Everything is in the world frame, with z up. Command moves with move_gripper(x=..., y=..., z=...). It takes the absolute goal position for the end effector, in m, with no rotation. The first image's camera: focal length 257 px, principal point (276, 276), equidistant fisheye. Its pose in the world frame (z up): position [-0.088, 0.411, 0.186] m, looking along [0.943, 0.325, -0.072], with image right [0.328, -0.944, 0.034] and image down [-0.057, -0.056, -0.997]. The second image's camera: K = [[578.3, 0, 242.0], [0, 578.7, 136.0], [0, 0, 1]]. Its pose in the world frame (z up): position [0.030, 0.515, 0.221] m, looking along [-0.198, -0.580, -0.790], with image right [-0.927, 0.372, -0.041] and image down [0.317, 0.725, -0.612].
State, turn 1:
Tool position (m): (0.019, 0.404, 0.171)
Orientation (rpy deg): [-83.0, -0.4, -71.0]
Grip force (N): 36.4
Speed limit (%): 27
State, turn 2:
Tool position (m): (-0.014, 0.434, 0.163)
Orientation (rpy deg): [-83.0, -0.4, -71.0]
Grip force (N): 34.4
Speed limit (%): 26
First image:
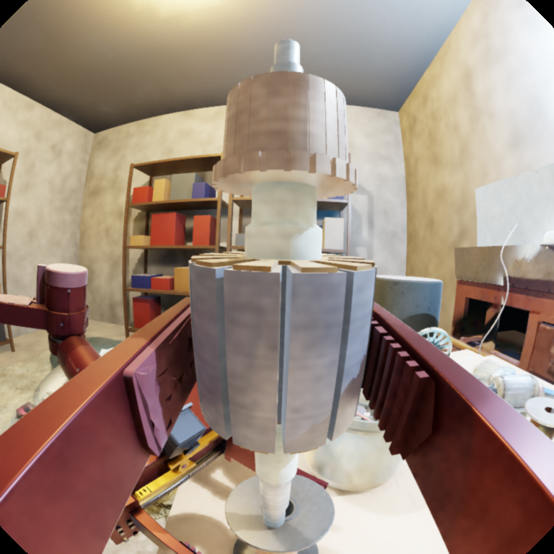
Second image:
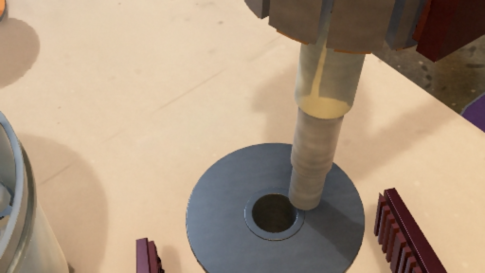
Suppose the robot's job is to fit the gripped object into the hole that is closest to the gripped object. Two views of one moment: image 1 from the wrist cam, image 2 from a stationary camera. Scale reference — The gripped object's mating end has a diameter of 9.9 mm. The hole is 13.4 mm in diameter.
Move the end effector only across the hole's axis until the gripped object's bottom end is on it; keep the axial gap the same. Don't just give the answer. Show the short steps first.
Now at (-0.014, 0.434, 0.163)
Move by (0.010, 0.000, 0.000)
x: -0.014 + 0.010 = -0.004
y: 0.434 + 0.000 = 0.434
z: 0.163 + 0.000 = 0.163
=> move_gripper(x=-0.004, y=0.434, z=0.163)
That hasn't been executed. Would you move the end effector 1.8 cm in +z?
move_gripper(x=-0.014, y=0.434, z=0.181)
